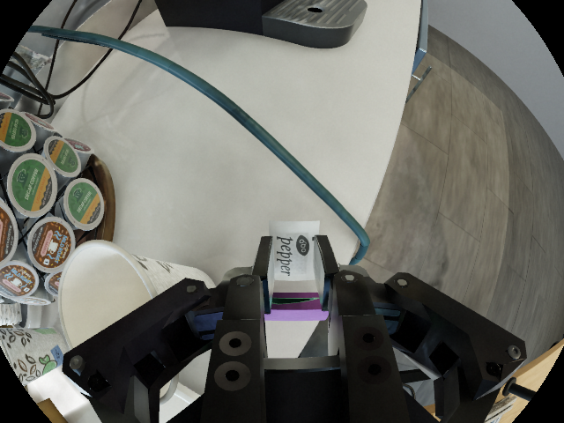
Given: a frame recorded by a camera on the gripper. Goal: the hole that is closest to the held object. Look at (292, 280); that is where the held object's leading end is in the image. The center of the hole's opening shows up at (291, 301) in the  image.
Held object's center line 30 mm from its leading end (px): (294, 235)
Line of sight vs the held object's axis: 53°
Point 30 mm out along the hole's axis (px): (292, 278)
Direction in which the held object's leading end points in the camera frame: [0.00, 0.95, 0.32]
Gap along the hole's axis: 4.2 mm
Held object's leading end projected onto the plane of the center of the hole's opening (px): (292, 283)
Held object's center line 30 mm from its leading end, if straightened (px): (294, 252)
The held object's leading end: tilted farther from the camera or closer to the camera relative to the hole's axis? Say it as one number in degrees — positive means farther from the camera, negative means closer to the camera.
-27
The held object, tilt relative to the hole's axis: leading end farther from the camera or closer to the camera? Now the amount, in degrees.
Closer, 27°
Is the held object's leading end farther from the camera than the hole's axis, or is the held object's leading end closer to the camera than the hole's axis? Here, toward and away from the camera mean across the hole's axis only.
Farther
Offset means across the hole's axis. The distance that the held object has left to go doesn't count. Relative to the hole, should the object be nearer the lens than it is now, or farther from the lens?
Nearer
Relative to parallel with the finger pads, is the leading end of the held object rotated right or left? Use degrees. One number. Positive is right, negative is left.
-1
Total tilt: 27°
